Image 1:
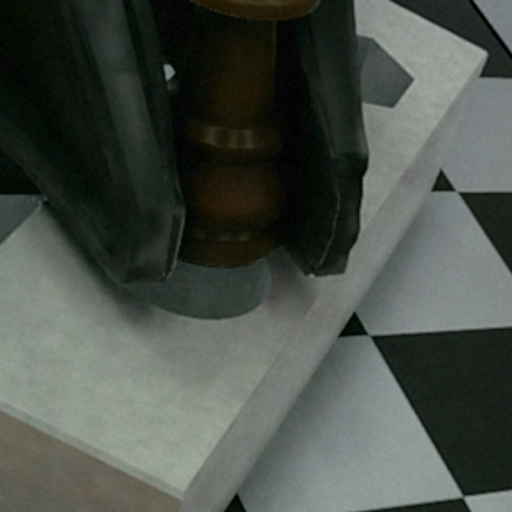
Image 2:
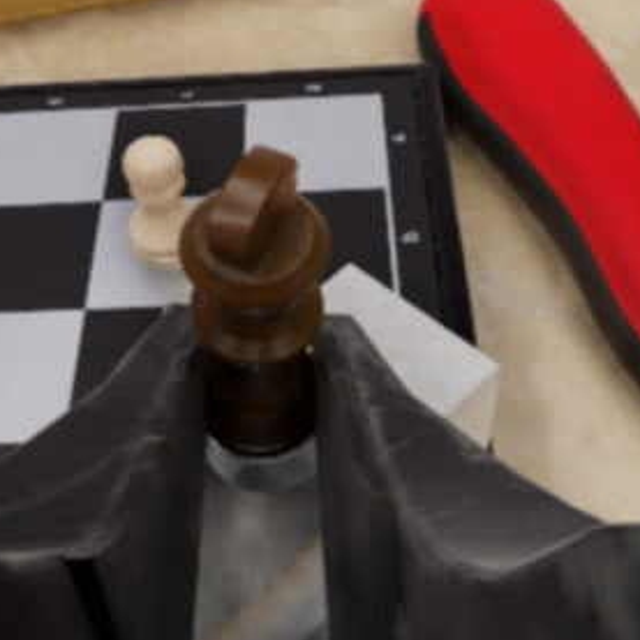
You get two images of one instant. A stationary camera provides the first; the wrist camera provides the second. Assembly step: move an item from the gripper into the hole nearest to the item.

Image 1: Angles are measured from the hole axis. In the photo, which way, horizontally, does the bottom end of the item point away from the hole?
Right
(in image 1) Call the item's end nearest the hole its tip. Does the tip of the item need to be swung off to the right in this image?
No.
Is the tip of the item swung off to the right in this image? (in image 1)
Yes.
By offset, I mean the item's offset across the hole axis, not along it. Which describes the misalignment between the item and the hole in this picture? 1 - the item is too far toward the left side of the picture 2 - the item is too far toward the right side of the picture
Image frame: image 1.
2
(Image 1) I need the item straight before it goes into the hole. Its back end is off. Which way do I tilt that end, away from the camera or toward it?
Toward the camera.
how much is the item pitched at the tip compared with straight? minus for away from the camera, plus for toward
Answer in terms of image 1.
+5°
